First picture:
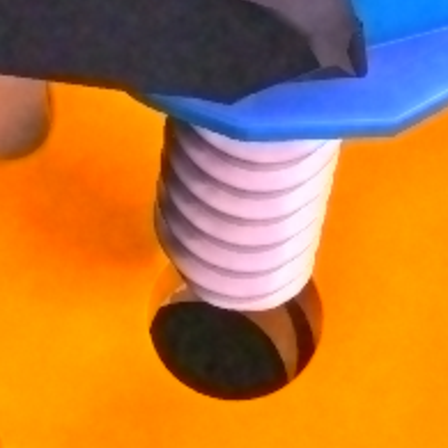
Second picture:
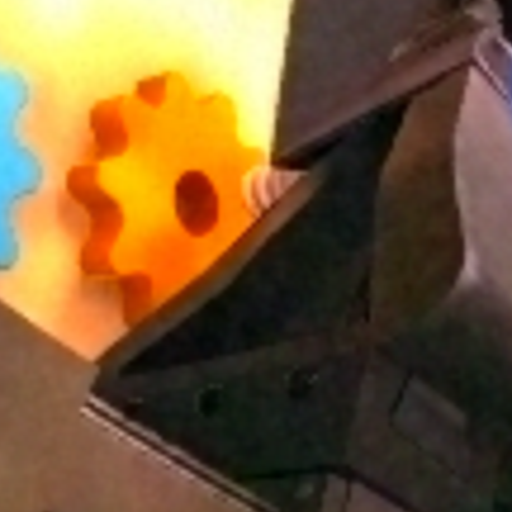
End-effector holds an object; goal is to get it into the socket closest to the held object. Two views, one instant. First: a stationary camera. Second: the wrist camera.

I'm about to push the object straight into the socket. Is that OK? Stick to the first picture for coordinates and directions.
Not yet. Tilt the object's tail end 9° closer to the camera, pivoting on its leading end. Then push it straight in.
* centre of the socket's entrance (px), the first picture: [235, 316]
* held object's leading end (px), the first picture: [239, 251]
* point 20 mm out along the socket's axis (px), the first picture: [245, 234]
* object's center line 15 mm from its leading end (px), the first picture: [257, 152]
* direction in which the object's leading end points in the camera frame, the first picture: [-0.06, 0.43, 0.90]
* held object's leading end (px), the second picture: [259, 193]
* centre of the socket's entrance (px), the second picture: [197, 203]
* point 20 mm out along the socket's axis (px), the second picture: [274, 188]
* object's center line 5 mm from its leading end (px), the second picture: [276, 187]
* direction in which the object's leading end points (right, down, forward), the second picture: [-0.74, 0.27, 0.61]
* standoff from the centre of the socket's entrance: 16 mm
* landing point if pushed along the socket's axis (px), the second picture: [197, 204]
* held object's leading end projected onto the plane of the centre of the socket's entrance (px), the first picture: [231, 316]
